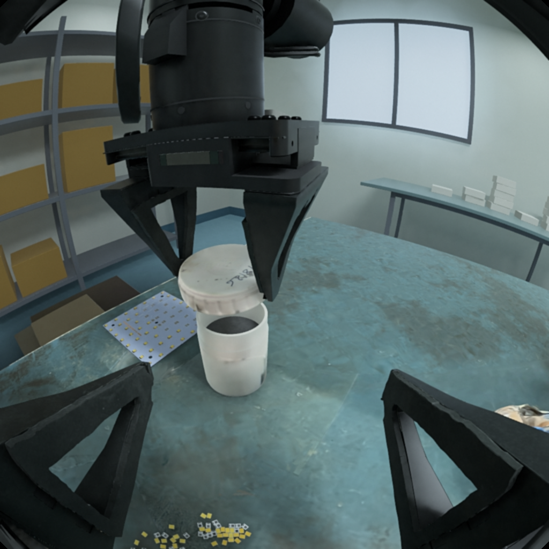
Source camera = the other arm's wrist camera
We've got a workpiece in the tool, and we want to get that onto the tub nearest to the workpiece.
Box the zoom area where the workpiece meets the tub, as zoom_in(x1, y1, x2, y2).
zoom_in(150, 220, 320, 390)
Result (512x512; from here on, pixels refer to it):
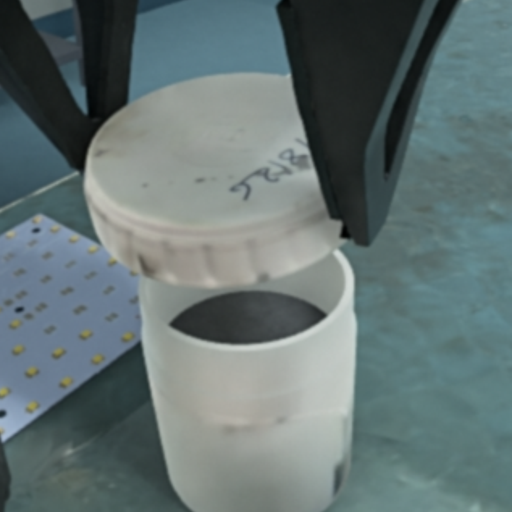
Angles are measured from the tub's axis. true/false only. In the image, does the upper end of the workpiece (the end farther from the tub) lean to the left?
true
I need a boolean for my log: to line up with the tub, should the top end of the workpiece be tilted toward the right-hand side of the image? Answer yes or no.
yes
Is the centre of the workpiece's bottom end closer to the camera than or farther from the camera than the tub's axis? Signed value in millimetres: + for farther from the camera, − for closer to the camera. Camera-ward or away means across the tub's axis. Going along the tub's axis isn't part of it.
-4.0
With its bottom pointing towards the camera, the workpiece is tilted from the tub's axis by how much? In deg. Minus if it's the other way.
-6
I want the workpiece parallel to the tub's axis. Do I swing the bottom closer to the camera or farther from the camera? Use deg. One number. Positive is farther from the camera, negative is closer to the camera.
-6
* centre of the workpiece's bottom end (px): x=231, y=195
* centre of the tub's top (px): x=245, y=279
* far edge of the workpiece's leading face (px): x=227, y=124
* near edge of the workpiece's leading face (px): x=237, y=290
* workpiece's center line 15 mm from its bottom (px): x=223, y=138
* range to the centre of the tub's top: 19.6 cm
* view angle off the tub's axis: 54°
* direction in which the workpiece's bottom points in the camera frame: [0.01, 0.83, 0.56]
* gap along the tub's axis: 26.2 mm
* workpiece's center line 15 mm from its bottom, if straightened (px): x=228, y=135
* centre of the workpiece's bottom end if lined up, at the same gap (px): x=240, y=186
